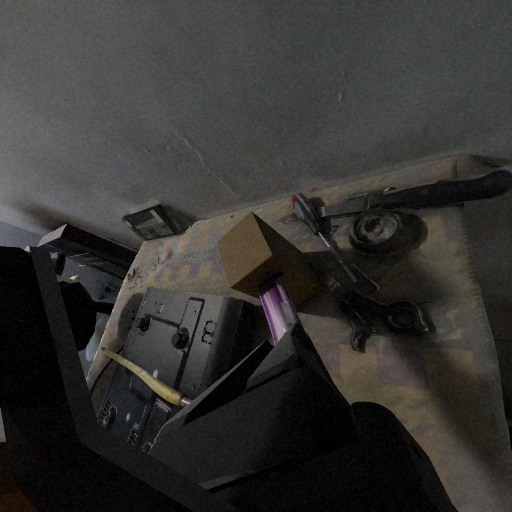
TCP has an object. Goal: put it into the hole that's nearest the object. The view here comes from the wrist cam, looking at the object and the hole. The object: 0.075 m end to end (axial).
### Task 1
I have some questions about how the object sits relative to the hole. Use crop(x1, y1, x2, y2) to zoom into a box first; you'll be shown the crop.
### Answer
crop(190, 240, 300, 350)
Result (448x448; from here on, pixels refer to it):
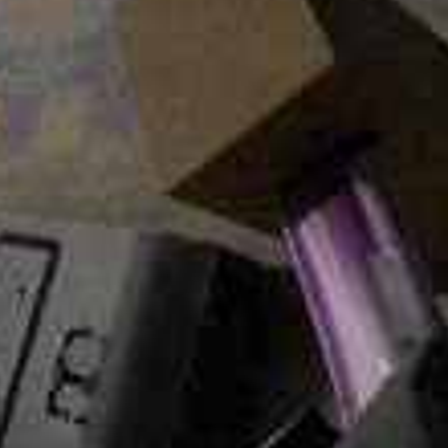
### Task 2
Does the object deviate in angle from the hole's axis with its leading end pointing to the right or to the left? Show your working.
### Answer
Leading end at [320, 180]
30 mm back along its center line: [368, 314]
If it were straight, that would be at [377, 316]
The difference has a component of 7.1 px to the left
At about 5.68 px/mm, that's 7.1 / 5.68 = 1.2 mm
Its tail end leans asin(1.2 / 30) = 2° that way, so its leading end points to the right
Answer: right
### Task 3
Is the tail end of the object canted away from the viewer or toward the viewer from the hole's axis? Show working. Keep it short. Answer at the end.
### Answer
Leading end at [320, 180]
30 mm back along its center line: [368, 314]
If it were straight, that would be at [377, 316]
The difference has a component of 4.1 px toward the viewer
At about 2.24 px/mm, that's 4.1 / 2.24 = 1.8 mm
Its tail end leans asin(1.8 / 30) = 3° that way, so its leading end points away from the viewer
Answer: toward
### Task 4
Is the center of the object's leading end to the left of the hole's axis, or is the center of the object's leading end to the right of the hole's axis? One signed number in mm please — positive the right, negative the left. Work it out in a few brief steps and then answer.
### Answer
Leading end at [320, 180], hole at [327, 166]
Gap along the axis ≈ 3.6 mm
Pushed straight in, it lands at [314, 166]
Its miss has a component of 11.7 px to the left
Scale that way ≈ 4.98 px/mm
Offset = 11.7 / 4.98 = 2.3 mm
Answer: -2.3
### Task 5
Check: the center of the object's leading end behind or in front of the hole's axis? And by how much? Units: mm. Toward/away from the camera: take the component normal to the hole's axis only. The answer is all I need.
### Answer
in front, 2.1 mm
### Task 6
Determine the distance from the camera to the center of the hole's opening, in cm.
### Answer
18.4 cm
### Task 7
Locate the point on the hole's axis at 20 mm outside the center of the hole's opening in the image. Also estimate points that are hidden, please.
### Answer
[363, 250]
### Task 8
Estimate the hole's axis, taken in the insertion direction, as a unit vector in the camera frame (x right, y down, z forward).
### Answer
[-0.30, -0.72, 0.63]
